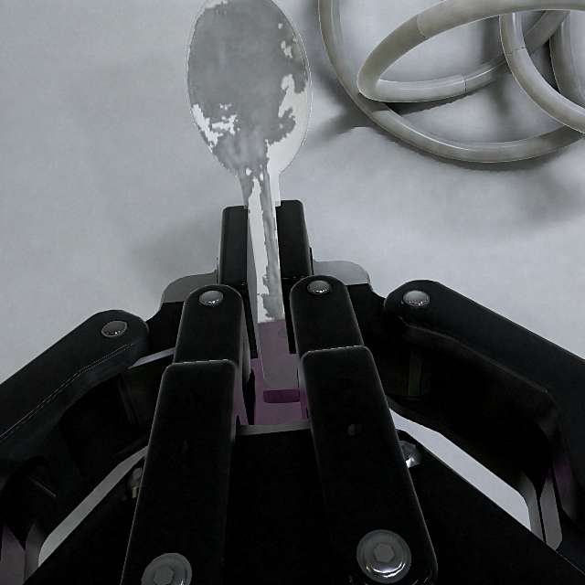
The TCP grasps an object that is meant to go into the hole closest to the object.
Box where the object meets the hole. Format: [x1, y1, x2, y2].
[160, 240, 350, 430]
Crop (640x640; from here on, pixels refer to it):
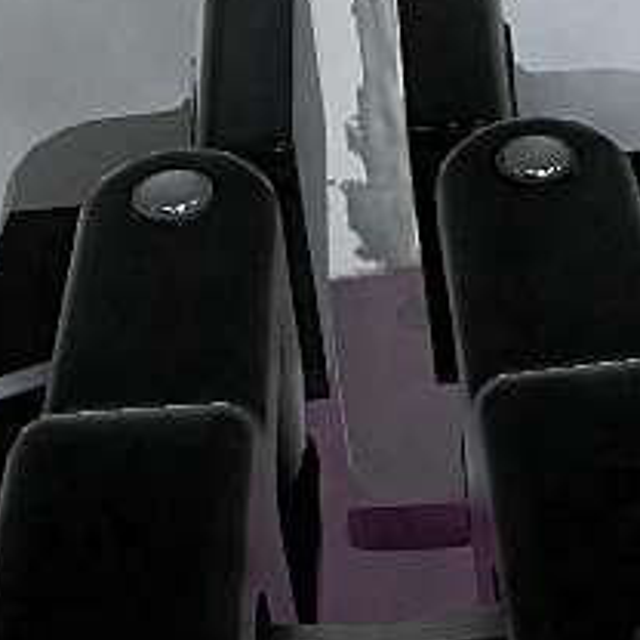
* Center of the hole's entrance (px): (422, 527)
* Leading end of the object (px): (417, 495)
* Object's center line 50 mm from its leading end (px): (371, 79)
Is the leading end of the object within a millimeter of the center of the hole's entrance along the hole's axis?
No
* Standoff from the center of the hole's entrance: 7 mm
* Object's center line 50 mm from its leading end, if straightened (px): (369, 73)
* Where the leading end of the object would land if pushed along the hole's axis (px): (423, 543)
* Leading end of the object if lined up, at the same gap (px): (416, 479)
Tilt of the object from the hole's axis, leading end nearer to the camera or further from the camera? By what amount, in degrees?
Further, 1.1°
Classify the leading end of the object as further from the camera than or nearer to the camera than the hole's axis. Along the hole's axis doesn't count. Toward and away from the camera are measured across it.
Nearer
